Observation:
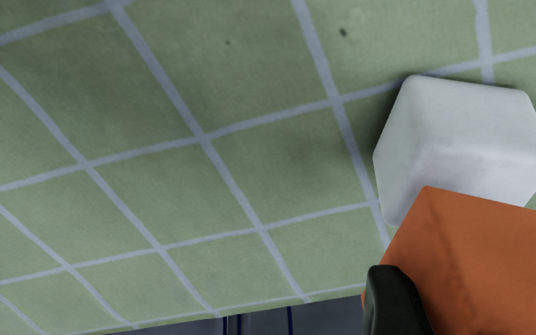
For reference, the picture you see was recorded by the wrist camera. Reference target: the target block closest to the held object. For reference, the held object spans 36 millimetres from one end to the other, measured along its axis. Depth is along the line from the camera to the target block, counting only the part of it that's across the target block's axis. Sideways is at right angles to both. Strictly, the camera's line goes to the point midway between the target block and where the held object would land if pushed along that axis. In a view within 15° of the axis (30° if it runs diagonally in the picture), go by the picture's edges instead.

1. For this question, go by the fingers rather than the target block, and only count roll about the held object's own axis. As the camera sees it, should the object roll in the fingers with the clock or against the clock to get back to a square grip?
against the clock
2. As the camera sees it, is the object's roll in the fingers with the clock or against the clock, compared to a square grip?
with the clock
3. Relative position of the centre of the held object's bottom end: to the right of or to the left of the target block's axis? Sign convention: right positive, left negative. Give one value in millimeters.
-4.7
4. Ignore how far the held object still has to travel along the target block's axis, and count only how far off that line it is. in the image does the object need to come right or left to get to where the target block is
right
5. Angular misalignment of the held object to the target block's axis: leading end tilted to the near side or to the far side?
far side
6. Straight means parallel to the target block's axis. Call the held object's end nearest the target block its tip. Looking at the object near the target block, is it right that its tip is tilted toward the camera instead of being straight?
No
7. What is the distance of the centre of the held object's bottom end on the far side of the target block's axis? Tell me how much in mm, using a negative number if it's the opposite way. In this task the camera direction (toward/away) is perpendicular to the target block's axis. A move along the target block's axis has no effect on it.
-4.4
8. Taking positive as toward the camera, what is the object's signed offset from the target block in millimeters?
+4.4 mm
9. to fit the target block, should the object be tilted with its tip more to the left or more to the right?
right
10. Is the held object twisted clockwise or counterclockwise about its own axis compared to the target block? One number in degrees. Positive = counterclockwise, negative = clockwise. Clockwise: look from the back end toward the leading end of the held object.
-6.4
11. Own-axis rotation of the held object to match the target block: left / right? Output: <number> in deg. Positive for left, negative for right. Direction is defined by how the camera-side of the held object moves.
6.4
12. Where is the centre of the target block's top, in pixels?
[466, 199]
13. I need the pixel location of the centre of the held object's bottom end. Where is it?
[461, 258]
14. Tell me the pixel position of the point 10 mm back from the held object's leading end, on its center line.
[474, 293]
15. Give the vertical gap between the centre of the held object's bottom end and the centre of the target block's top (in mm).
18.8 mm
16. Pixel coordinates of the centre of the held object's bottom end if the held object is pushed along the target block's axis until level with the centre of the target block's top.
[444, 193]
